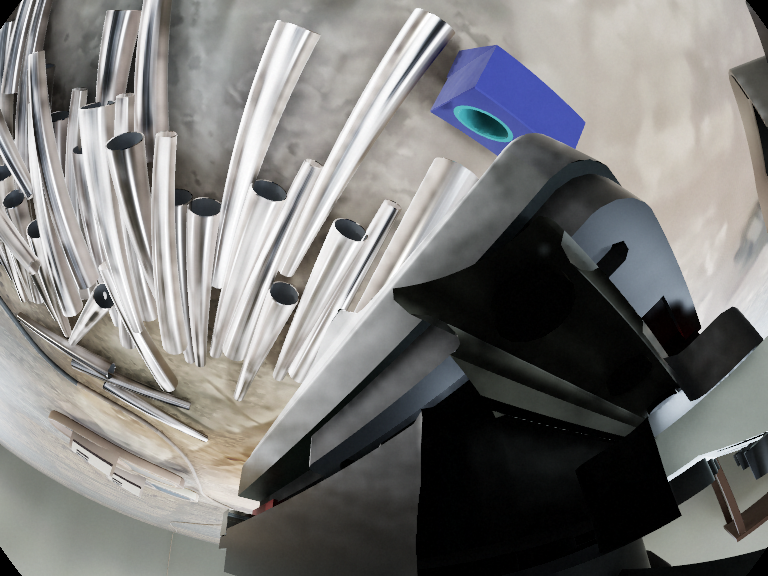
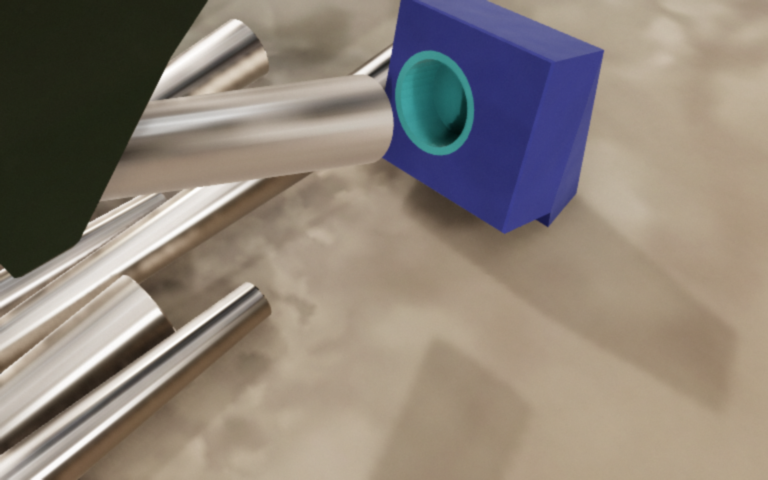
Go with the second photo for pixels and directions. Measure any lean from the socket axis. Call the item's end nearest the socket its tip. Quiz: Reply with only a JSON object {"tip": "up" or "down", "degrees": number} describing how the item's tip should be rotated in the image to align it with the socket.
{"tip": "up", "degrees": 5}

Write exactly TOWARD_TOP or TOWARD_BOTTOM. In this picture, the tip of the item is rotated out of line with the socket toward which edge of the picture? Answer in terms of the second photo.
TOWARD_BOTTOM
